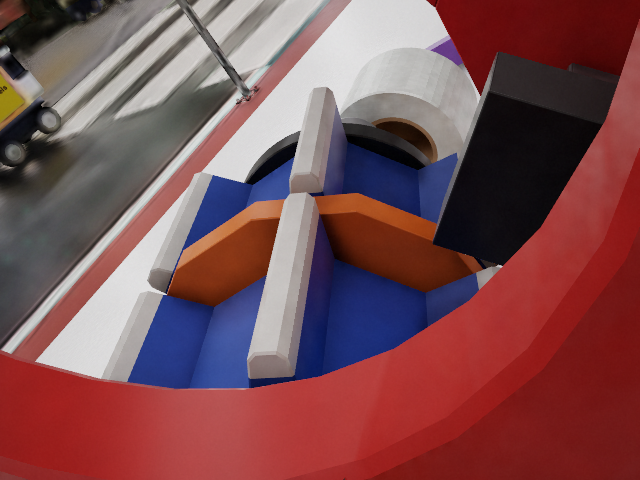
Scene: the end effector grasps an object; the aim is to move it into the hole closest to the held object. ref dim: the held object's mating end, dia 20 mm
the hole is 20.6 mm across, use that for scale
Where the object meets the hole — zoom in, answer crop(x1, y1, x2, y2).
crop(160, 40, 500, 380)
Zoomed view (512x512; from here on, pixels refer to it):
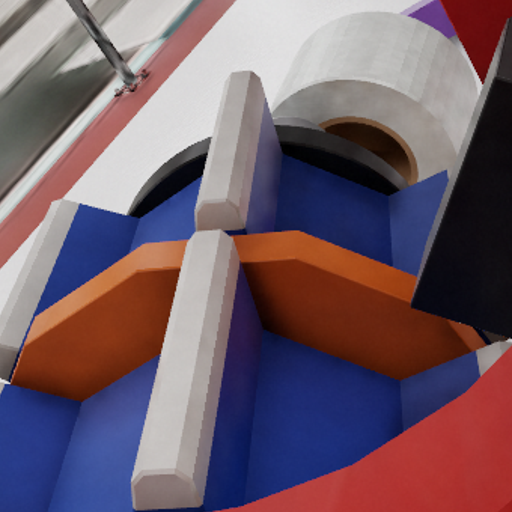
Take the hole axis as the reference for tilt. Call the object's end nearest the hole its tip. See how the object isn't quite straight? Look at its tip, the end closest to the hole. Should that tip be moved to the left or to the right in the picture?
Right
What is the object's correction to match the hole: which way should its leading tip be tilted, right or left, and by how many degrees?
Right, 8 degrees
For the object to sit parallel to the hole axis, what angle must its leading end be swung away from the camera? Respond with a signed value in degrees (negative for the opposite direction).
-12
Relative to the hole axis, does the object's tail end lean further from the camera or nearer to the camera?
Nearer
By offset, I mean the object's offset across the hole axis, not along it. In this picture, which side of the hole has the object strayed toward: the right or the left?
It has strayed toward the left.
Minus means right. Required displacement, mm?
-12 mm
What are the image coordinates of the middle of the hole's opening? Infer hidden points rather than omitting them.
(356, 169)
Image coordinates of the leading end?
(288, 158)
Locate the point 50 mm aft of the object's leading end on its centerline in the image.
(274, 307)
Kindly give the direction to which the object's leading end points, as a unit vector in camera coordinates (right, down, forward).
[0.08, -0.55, 0.83]
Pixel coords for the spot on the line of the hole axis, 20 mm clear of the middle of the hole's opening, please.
(333, 234)
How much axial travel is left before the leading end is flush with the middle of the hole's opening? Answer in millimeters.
4 mm
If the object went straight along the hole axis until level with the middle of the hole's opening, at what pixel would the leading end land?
(294, 146)
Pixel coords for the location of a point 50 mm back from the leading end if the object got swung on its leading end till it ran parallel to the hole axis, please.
(209, 341)
